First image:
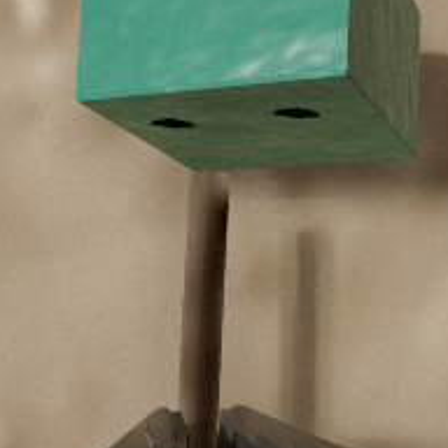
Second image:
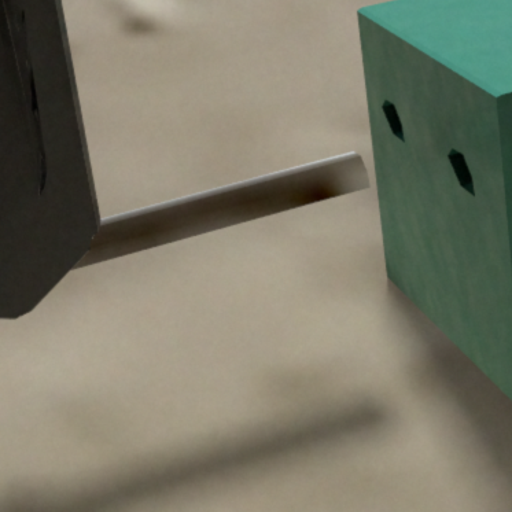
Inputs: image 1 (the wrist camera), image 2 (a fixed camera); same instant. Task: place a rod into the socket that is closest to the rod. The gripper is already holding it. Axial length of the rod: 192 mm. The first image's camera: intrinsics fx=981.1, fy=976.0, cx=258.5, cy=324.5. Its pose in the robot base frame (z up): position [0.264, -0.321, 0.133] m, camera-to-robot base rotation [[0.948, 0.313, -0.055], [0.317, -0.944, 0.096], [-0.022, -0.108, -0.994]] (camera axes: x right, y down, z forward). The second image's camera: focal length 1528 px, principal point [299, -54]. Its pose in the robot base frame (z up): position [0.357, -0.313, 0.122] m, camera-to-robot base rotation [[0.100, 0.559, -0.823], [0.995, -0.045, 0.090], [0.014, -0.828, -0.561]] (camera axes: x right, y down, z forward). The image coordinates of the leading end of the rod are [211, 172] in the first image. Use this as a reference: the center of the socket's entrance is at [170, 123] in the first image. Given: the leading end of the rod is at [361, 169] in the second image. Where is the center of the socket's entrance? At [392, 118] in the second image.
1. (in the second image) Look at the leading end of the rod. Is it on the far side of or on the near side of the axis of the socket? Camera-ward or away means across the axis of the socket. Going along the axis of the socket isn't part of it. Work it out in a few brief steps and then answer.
The second image: leading end at [361, 169], socket at [392, 118]
The first image: leading end at [211, 172], socket at [170, 123]
Let g be the gap along the axis, d the offset away from the second image's camera, and s the offset downward in the second image
s ≈ 4.1 mm
In the second image it looks 4.1 mm out along the axis: 0.94 g + 0.34 d = 4.1
In the first image it looks 5.1 mm across the axis (right is positive): -0.62 d + 0.79 s = 5.1
Solving: g = 5.4 mm, d = -3.0 mm
=> Near side
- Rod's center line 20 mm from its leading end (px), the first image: [201, 341]
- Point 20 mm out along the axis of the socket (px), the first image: [161, 291]
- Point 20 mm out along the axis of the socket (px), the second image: [204, 165]
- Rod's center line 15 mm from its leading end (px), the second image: [216, 207]
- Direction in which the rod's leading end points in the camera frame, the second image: [0.93, -0.20, 0.30]
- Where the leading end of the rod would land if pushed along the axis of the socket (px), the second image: [412, 155]
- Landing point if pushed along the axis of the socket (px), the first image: [213, 127]
